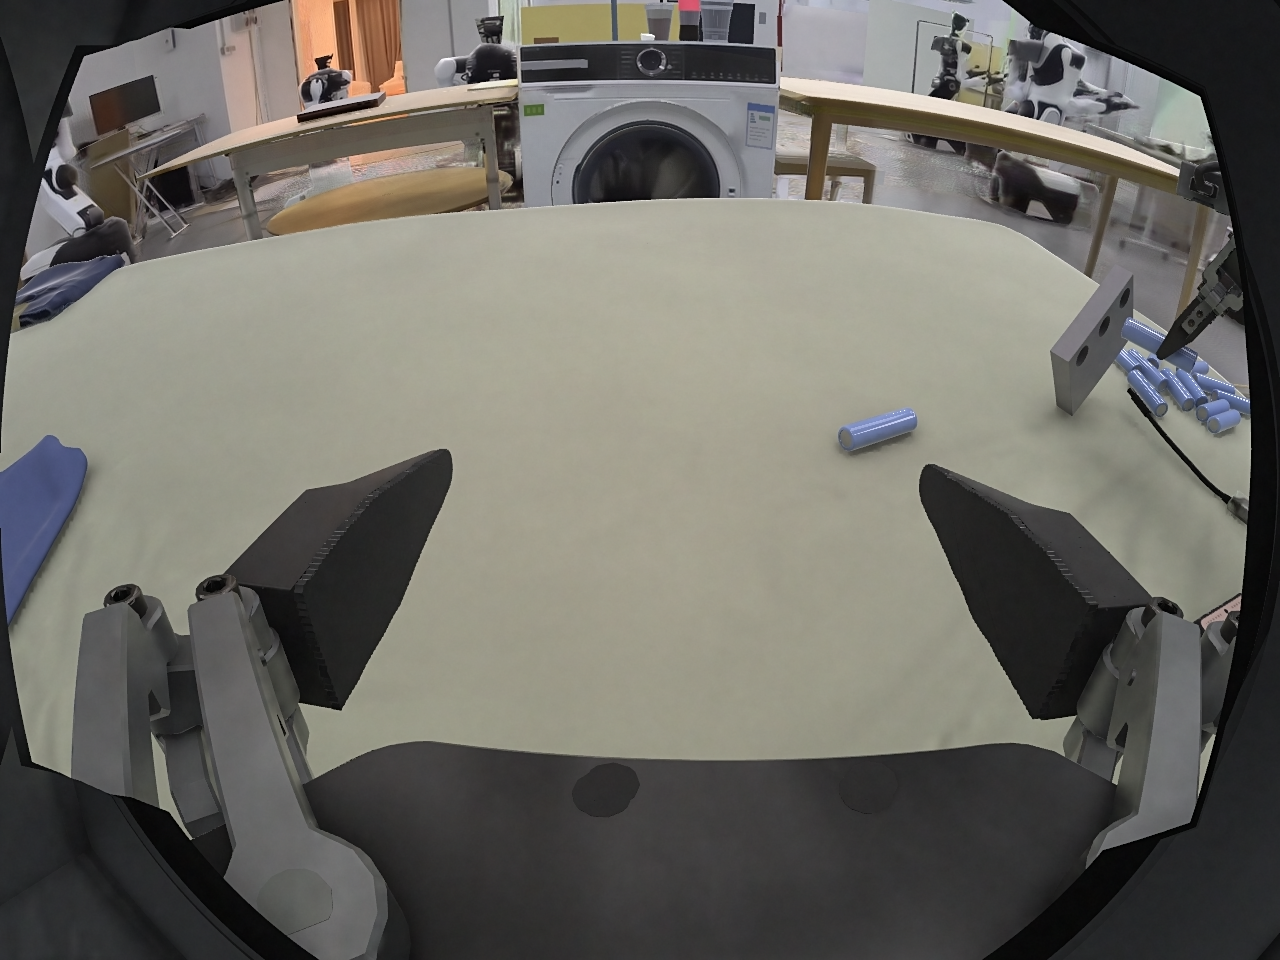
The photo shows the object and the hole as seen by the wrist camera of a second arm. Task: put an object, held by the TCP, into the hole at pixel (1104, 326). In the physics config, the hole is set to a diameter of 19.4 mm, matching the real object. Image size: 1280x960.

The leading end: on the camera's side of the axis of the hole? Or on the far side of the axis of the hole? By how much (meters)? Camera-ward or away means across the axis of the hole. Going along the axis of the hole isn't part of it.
Hard to tell from this view: probably between 0.023 m to the camera's side and 0.011 m to the camera's side. A closer look or another angle would help.
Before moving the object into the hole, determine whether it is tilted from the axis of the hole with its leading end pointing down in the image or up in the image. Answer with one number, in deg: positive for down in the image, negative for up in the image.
4
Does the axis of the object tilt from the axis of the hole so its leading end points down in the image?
yes
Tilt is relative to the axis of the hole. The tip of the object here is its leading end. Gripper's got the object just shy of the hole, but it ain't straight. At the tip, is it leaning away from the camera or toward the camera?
Toward
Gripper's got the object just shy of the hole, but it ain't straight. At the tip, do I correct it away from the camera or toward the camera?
Away
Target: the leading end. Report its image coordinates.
(1124, 326)
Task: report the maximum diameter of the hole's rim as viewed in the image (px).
23
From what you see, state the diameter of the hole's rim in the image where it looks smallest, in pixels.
7
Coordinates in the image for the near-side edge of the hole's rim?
(1101, 324)
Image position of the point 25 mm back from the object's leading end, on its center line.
(1151, 340)
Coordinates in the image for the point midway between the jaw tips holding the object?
(1159, 355)
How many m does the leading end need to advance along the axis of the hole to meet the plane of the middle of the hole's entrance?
0.021 m
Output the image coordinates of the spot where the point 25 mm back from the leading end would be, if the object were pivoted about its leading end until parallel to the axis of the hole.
(1150, 341)
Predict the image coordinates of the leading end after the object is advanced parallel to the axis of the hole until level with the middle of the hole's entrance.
(1103, 314)
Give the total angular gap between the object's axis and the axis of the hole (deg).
9
